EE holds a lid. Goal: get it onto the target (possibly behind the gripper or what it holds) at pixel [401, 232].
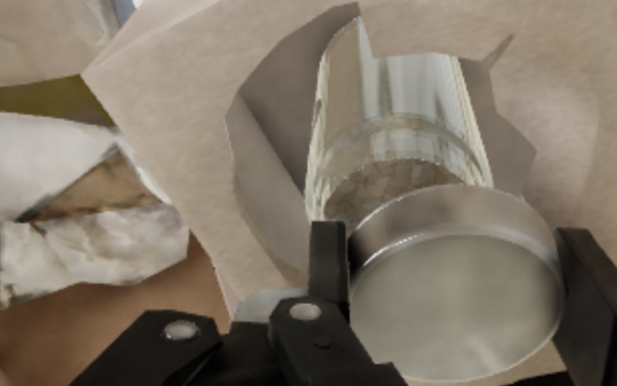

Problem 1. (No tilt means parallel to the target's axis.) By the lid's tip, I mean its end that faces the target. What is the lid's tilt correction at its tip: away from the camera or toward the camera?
The tip needs 9° away from the camera.
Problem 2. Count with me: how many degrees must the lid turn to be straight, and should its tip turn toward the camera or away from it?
9 degrees, away from the camera.
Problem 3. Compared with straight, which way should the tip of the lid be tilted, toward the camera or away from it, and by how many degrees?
Away from the camera, 9°
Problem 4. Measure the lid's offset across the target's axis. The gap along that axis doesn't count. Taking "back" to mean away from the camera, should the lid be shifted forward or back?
forward
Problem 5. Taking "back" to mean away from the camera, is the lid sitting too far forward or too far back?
too far back
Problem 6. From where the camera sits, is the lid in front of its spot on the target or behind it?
behind
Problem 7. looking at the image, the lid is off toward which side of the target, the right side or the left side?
the right side
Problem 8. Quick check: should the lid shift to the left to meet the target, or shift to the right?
It should shift to the left.
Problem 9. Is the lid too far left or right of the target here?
right
